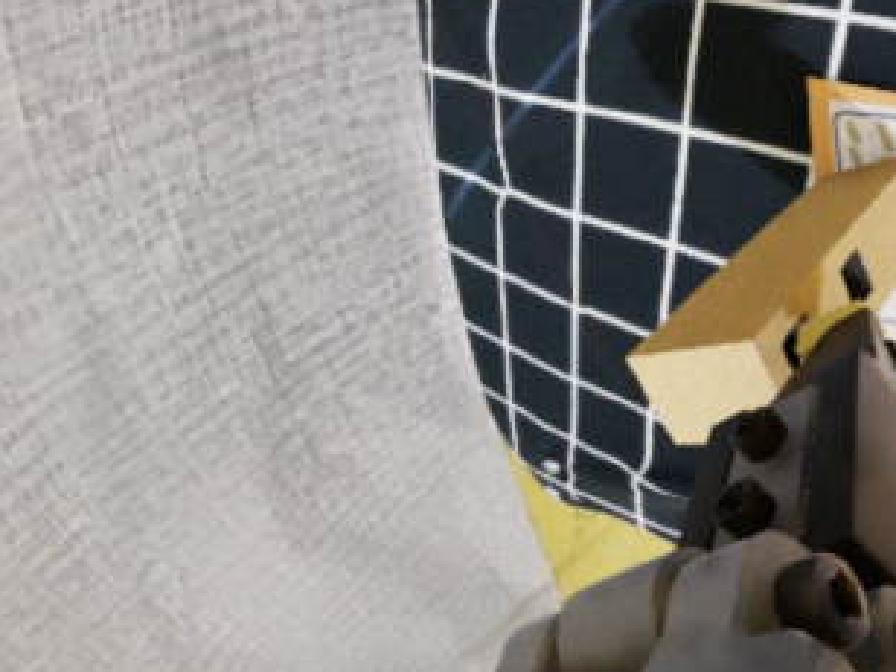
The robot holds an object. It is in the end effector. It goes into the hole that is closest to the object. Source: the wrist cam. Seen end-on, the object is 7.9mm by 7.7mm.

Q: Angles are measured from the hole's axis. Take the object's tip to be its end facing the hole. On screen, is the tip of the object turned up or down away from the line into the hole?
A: down
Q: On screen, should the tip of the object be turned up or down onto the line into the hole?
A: up
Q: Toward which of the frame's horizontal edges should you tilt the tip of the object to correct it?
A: Toward the top edge
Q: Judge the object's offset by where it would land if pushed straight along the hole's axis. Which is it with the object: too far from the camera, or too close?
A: Too close to the camera, 3 mm.
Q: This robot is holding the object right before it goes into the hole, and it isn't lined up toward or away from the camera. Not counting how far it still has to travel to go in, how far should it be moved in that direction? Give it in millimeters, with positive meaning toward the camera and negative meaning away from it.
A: -3 mm
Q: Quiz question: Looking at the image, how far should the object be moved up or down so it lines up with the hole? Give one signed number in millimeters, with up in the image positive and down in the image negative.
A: +1 mm
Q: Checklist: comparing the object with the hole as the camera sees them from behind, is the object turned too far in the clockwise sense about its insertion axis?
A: No
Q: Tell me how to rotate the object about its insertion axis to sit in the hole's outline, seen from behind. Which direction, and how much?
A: Clockwise, 16 degrees
